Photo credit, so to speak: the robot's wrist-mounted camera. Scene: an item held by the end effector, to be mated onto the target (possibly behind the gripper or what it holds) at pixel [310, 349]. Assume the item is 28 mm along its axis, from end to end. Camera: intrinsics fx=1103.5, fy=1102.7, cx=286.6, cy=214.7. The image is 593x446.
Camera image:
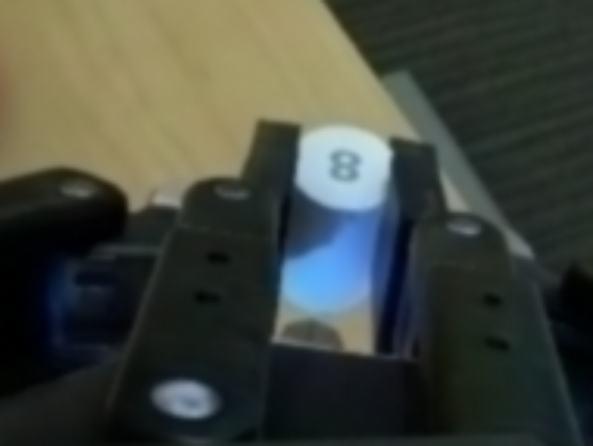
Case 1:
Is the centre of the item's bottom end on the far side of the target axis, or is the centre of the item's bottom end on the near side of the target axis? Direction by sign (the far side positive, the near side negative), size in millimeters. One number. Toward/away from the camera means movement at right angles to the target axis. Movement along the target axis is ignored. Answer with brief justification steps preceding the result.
Lower end at (323, 268), target at (310, 349)
Gap along the axis ≈ 21.5 mm
Pushed straight on, it lands at (311, 335)
Its miss has a component of 13.7 px to the far side
Scale that way ≈ 4.57 px/mm
Offset = 13.7 / 4.57 = 3.0 mm
Answer: +3.0
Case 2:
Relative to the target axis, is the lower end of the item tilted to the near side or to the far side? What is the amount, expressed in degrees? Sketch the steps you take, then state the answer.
If it were straight, the item would be seen about 36° from end-on
It's seen about 35° from end-on
Its top leans 36 - 35 = 1° to the near side, so its lower end points to the far side
Answer: 1° to the far side
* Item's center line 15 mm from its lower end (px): (334, 215)
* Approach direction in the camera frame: [-0.08, 0.62, 0.78]
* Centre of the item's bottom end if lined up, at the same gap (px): (322, 282)
